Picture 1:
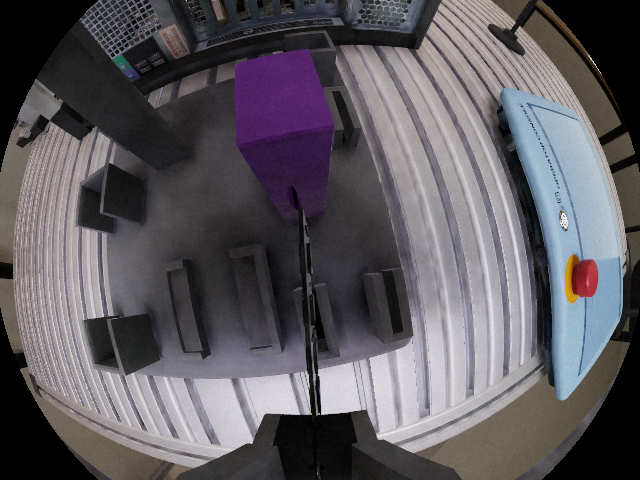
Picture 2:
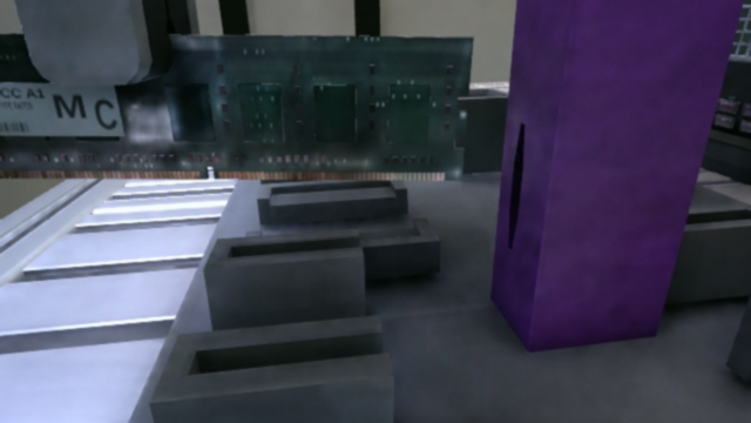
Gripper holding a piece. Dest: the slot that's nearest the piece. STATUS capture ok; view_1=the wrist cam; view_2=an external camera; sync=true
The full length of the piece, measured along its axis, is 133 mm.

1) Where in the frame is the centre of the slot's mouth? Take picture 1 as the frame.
(294, 199)
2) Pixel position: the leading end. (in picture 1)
(304, 220)
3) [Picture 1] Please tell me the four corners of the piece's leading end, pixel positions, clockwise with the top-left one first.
(298, 206), (302, 206), (308, 230), (305, 230)
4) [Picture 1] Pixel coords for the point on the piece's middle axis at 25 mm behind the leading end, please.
(309, 301)
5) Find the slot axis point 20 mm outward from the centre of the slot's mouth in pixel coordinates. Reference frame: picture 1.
(303, 247)
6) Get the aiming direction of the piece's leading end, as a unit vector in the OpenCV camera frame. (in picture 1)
[-0.07, -0.98, 0.17]
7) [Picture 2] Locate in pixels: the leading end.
(466, 112)
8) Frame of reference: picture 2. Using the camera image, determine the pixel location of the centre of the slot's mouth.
(516, 189)
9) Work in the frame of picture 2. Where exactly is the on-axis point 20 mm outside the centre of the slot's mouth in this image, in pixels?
(432, 195)
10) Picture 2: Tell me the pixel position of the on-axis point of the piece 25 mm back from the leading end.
(346, 112)
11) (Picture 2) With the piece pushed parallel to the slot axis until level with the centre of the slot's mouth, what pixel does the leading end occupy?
(530, 109)
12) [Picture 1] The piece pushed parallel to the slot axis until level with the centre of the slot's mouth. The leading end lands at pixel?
(296, 180)
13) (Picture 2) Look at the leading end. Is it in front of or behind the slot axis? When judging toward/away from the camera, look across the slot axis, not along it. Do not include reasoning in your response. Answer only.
In front
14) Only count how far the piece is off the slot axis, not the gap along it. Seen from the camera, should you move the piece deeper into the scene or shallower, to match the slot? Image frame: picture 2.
Deeper
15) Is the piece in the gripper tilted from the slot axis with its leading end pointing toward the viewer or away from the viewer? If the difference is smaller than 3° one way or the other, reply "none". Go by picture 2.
Toward
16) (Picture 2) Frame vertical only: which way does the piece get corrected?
Toward the bottom
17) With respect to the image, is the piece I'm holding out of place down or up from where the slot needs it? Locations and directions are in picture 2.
up
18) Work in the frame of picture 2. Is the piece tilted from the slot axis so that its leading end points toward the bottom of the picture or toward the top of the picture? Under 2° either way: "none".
Down
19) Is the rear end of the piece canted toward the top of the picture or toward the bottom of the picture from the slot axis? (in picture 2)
Up
